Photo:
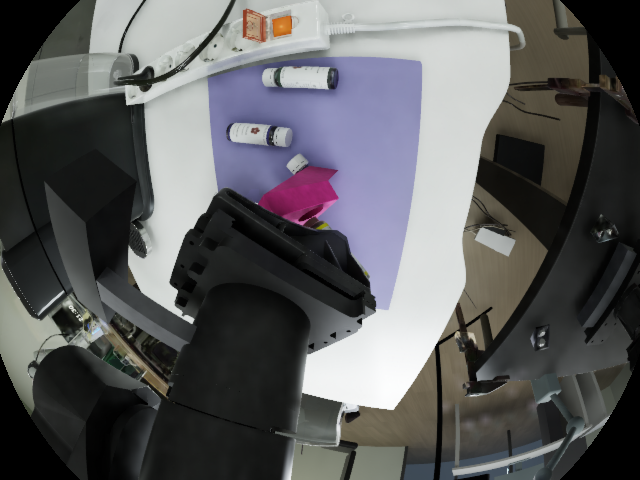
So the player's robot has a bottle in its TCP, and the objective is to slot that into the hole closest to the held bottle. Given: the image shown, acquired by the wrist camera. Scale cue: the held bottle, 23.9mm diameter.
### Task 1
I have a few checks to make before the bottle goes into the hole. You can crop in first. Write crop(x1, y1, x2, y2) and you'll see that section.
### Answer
crop(270, 170, 370, 270)
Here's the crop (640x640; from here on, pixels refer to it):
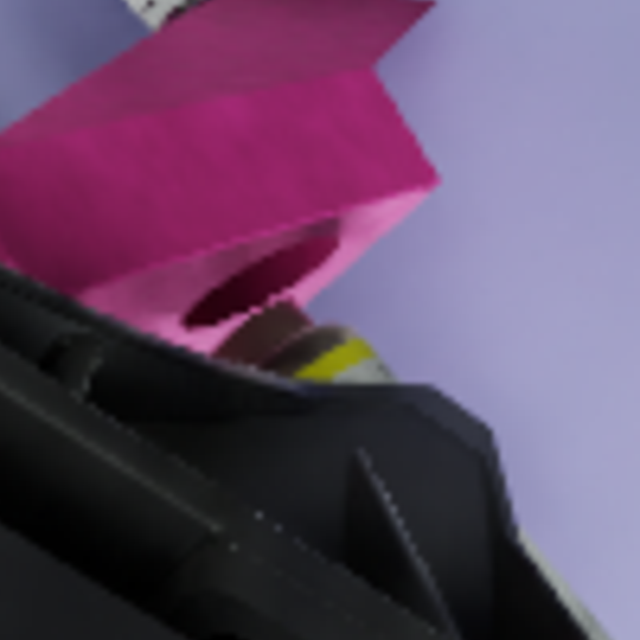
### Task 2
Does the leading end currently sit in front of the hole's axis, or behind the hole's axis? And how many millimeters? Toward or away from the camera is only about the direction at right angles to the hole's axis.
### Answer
Unclear from this view: probably between 14 mm in front and 3 mm behind. A closer look or another angle would help.
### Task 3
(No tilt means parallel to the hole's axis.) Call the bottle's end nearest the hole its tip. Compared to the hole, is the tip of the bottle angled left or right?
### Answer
Left.
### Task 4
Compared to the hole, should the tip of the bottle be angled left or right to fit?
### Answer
Right.
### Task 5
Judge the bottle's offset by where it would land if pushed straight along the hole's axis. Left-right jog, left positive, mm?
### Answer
-5 mm
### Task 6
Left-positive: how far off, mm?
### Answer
5 mm
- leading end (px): (248, 335)
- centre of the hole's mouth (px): (261, 283)
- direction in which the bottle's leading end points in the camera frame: [-0.62, -0.77, 0.16]
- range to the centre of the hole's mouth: 21.2 cm
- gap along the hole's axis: 7 mm
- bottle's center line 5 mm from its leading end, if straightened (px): (265, 367)
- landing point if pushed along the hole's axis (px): (224, 292)
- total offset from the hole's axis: 8 mm
